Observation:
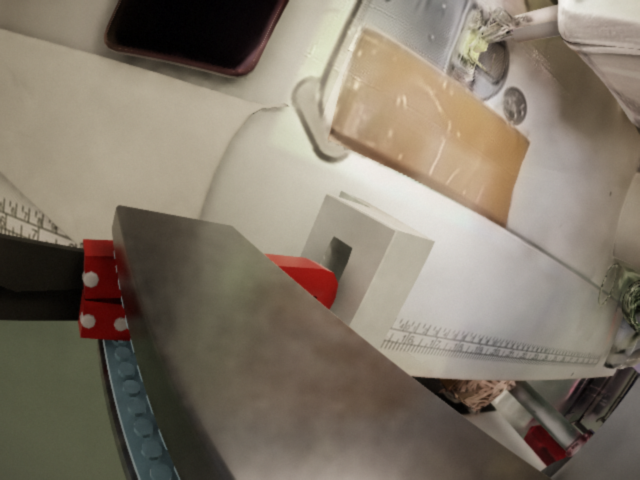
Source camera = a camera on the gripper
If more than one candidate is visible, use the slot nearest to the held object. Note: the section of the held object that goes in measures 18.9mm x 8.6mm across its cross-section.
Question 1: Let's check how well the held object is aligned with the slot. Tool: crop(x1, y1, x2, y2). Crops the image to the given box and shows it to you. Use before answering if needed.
crop(230, 170, 440, 380)
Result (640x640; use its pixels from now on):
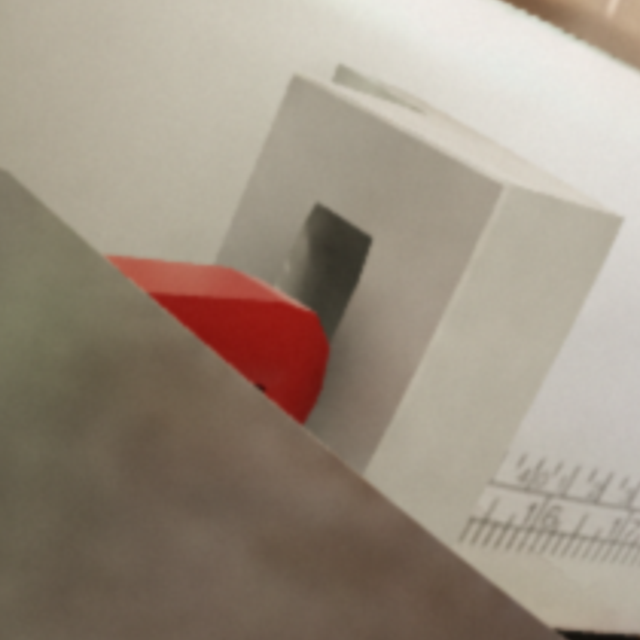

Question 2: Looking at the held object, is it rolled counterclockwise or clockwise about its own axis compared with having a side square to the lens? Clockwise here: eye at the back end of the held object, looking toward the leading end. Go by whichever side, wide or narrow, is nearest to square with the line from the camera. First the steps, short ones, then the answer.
Across its leading end, its midline runs from [273, 425] to [311, 327]
Square to the camera, that would run from [293, 432] to [291, 322]
So it's rolled about 28° clockwise
Final answer: Clockwise

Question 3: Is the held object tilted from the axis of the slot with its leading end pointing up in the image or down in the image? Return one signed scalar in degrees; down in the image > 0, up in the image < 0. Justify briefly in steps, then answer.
Leading end at [292, 377]
10 mm back along its center line: [219, 378]
If it were straight, that would be at [217, 376]
The difference has a component of 1.5 px down in the image
At about 10.95 px/mm, that's 1.5 / 10.95 = 0.1 mm
Its back end leans asin(0.1 / 10) = 1° that way, so its leading end points up in the image
Final answer: -1

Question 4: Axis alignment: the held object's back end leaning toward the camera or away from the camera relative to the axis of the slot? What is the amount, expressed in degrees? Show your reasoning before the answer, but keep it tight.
Leading end at [292, 377]
10 mm back along its center line: [219, 378]
If it were straight, that would be at [217, 376]
The difference has a component of 2.2 px toward the camera
At about 7.53 px/mm, that's 2.2 / 7.53 = 0.3 mm
Its back end leans asin(0.3 / 10) = 2° that way, so its leading end points away from the camera
Final answer: 2° toward

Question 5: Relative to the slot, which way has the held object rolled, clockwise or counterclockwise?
Counterclockwise

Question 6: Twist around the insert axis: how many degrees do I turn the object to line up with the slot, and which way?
4°, clockwise

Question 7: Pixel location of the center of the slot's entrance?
[304, 307]

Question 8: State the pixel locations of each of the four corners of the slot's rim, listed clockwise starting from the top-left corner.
[313, 198], [377, 240], [295, 416], [239, 367]

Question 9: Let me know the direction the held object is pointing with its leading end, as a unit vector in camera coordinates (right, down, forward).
[0.67, 0.11, 0.73]

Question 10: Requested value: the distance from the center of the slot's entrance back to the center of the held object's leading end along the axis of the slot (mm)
1.3

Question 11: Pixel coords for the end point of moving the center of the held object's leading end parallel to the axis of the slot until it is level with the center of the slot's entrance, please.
[301, 377]

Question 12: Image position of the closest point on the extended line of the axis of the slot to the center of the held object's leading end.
[295, 307]
